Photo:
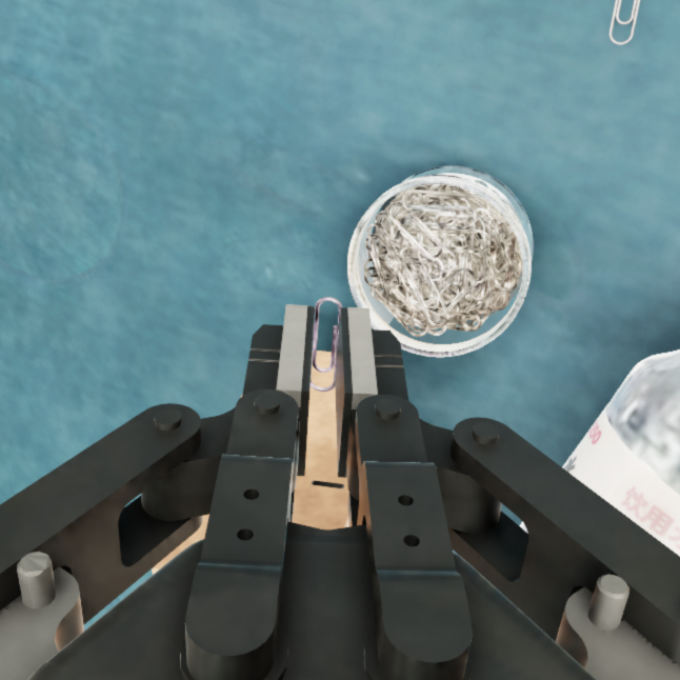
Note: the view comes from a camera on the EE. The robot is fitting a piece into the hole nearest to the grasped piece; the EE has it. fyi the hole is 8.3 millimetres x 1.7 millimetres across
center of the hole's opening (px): [327, 484]
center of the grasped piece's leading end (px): [321, 390]
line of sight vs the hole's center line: 47°
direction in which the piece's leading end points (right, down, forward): [-0.06, 0.79, 0.61]
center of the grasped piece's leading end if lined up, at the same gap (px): [321, 383]
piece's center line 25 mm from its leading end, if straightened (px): [315, 305]
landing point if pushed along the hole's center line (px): [327, 492]
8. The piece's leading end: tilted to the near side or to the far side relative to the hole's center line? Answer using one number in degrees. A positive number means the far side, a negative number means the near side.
+5
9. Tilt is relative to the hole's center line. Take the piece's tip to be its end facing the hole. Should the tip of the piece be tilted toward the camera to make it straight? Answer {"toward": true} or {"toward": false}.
{"toward": true}
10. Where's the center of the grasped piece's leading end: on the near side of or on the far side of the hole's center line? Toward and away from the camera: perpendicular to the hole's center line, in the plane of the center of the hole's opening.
near side
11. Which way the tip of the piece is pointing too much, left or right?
It points too much to the left.
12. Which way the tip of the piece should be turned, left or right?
It should be turned to the right.
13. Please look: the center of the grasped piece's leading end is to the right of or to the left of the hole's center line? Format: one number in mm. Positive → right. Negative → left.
-0.2
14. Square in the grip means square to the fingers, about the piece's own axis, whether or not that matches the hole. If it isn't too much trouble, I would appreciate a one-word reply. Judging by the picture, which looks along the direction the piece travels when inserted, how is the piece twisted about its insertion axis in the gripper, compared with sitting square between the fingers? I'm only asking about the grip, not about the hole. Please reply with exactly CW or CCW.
CW
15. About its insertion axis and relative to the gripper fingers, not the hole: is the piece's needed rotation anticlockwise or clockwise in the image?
anticlockwise
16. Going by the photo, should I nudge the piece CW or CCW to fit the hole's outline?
Nudge it 5° CW.
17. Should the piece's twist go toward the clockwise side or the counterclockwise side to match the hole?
clockwise
